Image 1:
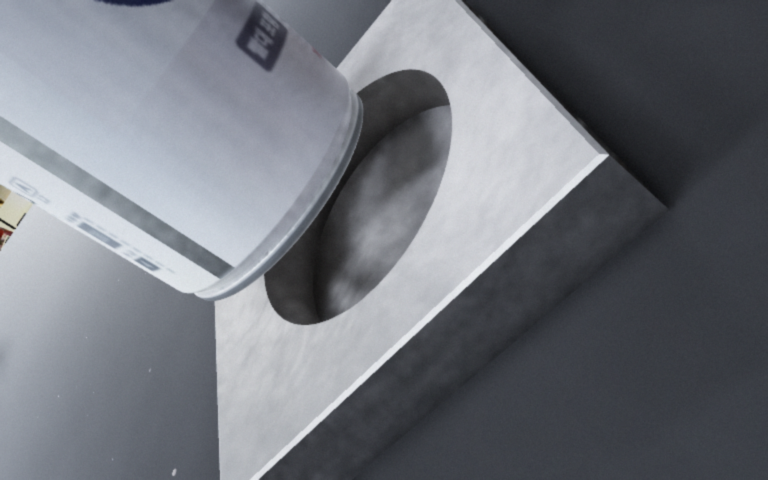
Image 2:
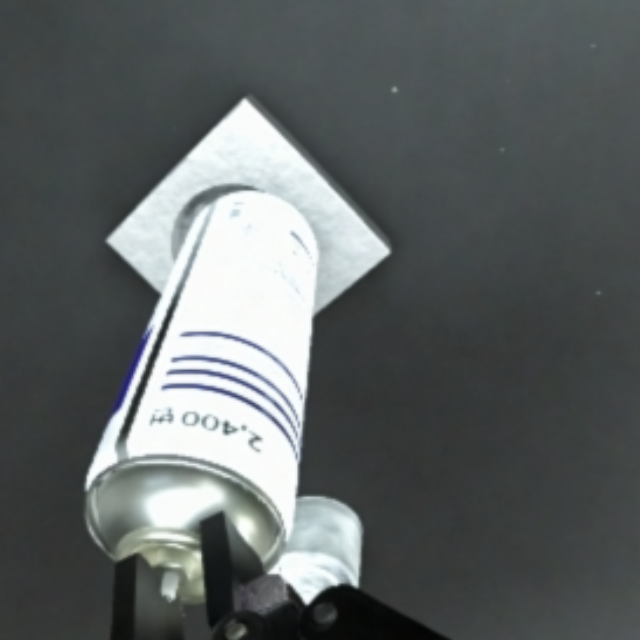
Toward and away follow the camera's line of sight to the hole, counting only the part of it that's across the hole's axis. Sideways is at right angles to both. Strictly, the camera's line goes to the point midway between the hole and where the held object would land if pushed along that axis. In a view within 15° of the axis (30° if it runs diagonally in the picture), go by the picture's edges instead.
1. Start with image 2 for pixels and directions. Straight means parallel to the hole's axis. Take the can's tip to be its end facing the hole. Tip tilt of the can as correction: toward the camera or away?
As correction, the tip should be tilted 6.9° away from the camera.
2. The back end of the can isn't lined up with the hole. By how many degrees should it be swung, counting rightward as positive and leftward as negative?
-5.6°
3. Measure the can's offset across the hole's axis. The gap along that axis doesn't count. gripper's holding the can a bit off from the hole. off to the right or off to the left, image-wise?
to the right
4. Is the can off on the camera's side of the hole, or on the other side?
the camera's side
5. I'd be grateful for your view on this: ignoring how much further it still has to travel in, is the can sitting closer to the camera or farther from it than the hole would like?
closer
